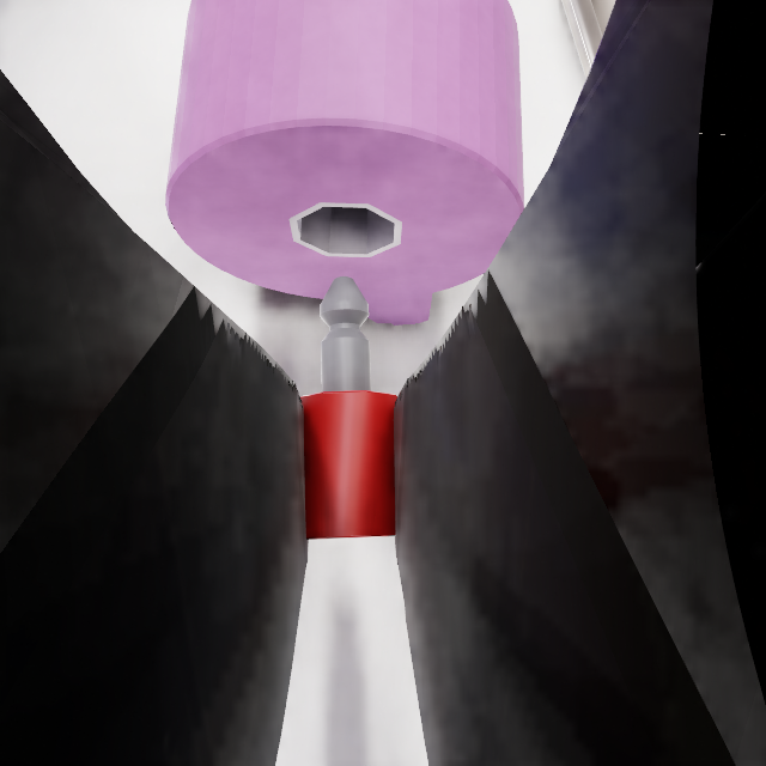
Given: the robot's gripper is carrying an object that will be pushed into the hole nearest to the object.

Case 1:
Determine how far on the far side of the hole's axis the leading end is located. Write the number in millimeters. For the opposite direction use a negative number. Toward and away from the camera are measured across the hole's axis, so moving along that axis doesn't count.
-3.8
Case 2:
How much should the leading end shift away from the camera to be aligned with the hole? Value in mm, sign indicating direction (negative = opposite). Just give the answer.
3.8
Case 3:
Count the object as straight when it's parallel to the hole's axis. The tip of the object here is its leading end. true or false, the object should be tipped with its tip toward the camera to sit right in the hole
false
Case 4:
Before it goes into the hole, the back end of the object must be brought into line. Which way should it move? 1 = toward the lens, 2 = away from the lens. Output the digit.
1
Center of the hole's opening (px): (346, 231)
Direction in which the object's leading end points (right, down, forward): [-0.03, -0.98, 0.18]
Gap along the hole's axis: 8.5 mm
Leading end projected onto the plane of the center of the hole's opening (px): (346, 217)
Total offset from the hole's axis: 3.8 mm
